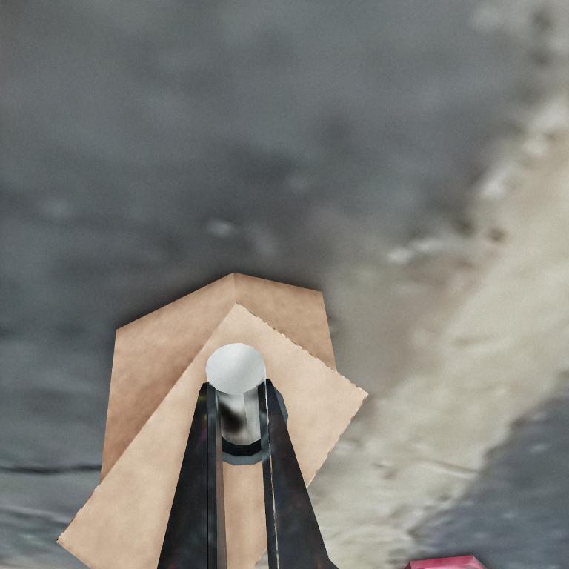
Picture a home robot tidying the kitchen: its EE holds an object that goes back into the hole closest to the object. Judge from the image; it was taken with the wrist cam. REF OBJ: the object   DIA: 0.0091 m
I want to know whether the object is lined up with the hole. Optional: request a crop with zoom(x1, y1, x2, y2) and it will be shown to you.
zoom(140, 350, 330, 540)
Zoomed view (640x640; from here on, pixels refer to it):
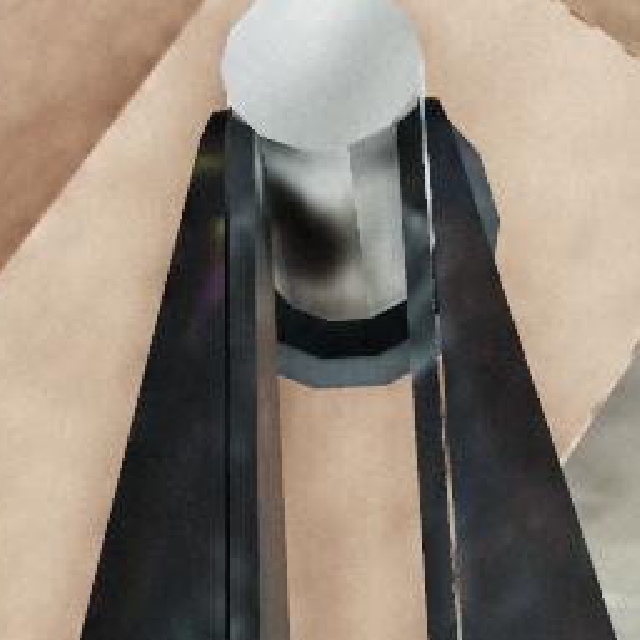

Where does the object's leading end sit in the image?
(347, 240)

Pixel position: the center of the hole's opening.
(343, 229)

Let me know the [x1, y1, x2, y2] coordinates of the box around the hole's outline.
[218, 105, 468, 358]

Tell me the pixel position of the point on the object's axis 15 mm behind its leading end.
(326, 91)

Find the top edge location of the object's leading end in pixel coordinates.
(351, 161)

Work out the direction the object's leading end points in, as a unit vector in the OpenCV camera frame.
[0.02, 0.62, 0.79]

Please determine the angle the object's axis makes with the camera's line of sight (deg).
27.1 degrees

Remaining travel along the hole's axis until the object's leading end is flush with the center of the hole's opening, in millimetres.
Unclear from nearly end-on: probably 13 to 28 mm. A look from the side would help.

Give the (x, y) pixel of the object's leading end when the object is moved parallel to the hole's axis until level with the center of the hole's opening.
(347, 267)

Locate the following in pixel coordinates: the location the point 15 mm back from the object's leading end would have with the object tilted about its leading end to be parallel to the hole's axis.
(347, 207)

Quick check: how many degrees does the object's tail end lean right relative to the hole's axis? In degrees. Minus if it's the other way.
-4.1

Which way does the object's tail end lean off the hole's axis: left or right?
left

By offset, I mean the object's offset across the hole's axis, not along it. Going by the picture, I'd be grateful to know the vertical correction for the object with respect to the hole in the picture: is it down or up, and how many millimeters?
Up, 2 mm

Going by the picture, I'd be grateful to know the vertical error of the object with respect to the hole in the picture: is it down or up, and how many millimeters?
Down, 2 mm

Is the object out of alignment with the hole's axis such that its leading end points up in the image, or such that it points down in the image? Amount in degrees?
down, 21.3 degrees

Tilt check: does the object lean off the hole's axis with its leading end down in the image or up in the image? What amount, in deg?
down, 21.3 degrees

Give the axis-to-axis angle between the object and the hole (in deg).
21.7 degrees
